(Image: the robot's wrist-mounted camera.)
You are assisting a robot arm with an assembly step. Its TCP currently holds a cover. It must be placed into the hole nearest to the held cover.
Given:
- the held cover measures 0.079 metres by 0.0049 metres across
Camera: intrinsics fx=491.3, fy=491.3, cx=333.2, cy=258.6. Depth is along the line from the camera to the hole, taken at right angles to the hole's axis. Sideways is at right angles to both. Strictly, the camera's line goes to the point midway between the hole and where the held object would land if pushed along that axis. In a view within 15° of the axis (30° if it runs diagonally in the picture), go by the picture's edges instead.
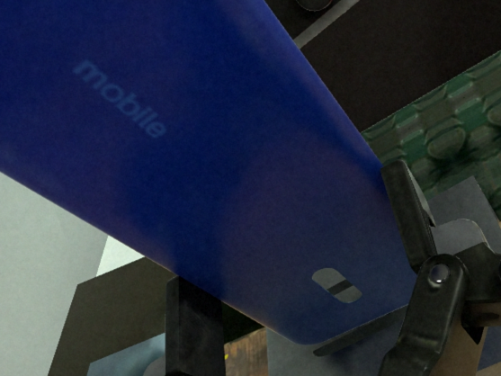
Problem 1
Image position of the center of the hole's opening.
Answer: (388, 320)
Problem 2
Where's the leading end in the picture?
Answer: (377, 315)
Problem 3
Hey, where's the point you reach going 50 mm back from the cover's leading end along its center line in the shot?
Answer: (316, 263)
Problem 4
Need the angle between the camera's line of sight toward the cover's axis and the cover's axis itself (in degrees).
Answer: 34.4°
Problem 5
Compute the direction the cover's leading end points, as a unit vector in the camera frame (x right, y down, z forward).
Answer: [0.50, 0.45, 0.74]
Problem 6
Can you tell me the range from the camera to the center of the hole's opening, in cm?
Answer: 21.5 cm
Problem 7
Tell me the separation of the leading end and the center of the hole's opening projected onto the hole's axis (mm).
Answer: 2.9 mm
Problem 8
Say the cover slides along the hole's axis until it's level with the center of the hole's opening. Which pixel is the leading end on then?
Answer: (380, 318)
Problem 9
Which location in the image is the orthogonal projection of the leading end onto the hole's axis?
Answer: (385, 317)
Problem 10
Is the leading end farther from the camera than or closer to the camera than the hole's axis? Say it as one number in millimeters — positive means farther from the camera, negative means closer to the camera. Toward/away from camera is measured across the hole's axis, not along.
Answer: +4.1
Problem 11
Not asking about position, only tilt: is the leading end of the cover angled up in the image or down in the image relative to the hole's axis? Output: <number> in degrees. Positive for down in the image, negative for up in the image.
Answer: -0.6
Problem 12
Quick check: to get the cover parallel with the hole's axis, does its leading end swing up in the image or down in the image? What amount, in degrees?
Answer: Down, 0.6°
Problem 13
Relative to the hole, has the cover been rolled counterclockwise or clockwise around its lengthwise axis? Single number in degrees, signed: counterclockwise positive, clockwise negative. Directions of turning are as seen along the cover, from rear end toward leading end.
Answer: -0.8
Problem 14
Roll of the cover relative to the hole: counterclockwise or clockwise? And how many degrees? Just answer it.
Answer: Clockwise, 0.8°
